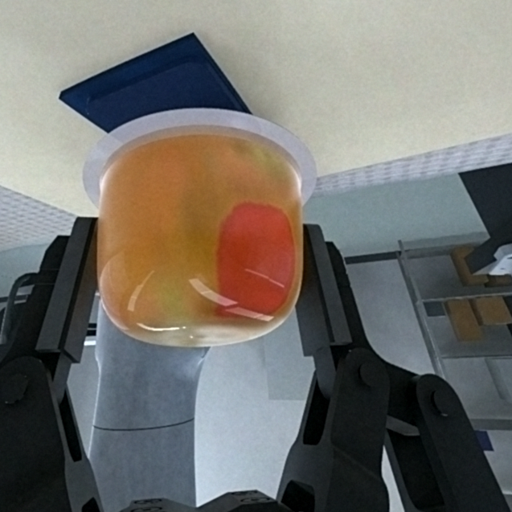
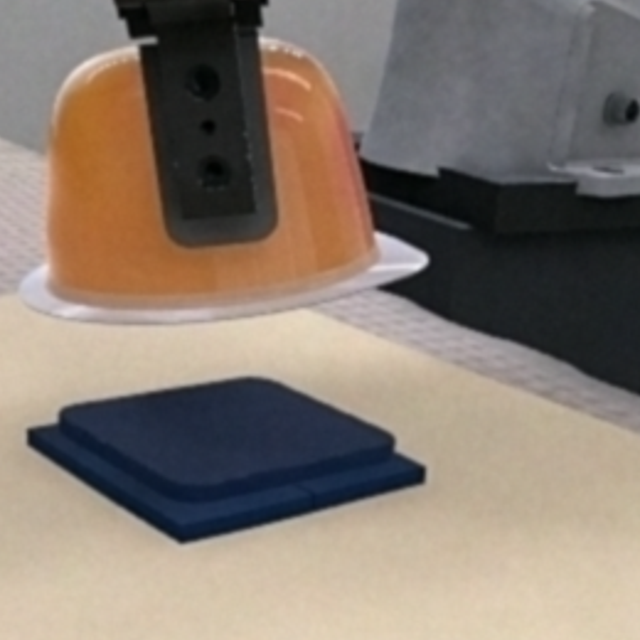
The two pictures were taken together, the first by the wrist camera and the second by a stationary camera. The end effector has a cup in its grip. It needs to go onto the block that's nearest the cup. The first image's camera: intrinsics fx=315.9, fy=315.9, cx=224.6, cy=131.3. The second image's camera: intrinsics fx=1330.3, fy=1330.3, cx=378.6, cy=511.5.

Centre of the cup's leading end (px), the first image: (200, 193)
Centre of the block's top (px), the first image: (177, 125)
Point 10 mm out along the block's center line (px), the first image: (176, 144)
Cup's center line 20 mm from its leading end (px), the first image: (199, 242)
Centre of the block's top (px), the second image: (227, 423)
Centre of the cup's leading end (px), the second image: (226, 270)
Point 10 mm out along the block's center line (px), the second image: (228, 381)
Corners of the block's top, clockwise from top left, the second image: (43, 407), (260, 372), (411, 439), (184, 489)
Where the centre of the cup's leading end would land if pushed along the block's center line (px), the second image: (221, 408)
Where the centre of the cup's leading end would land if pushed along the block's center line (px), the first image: (201, 125)
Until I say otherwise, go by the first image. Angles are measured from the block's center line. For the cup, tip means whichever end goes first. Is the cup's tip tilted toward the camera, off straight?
No.
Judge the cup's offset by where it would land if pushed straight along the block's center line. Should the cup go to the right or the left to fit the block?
It should go to the left.
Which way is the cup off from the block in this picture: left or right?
right
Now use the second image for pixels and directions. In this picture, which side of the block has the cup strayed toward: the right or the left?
It has strayed toward the left.
